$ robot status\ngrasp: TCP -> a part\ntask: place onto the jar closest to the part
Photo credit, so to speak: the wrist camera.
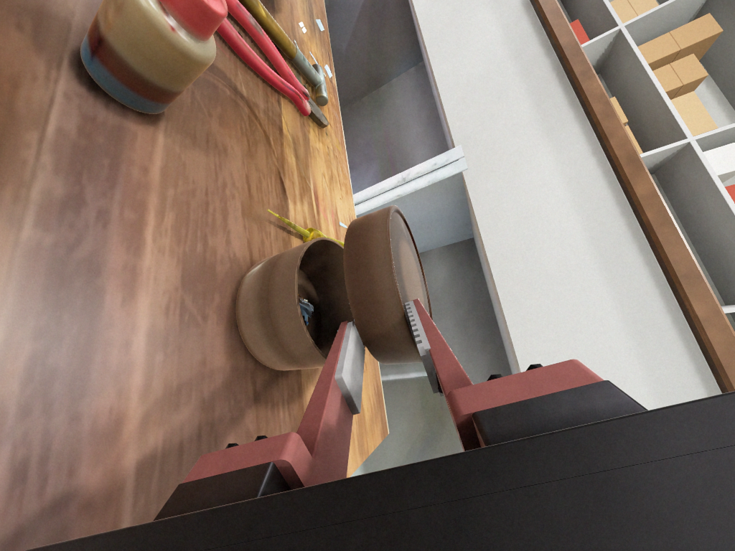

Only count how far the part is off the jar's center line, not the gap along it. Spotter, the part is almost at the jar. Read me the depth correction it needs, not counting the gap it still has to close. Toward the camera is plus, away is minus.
-6 mm
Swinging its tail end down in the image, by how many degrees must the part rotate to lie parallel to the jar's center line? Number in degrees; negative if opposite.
-1
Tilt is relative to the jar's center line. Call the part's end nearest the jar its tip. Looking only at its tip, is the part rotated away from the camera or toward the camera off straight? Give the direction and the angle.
Toward the camera, 3°
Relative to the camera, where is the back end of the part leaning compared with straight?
Away from the camera
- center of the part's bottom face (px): (378,288)
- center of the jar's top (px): (341,298)
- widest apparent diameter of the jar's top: 132 px
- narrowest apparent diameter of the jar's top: 71 px
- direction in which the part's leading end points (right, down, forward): [-0.91, 0.22, 0.36]
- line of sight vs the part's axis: 71°
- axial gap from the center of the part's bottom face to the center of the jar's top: 34 mm
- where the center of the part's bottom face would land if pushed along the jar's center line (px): (336,298)
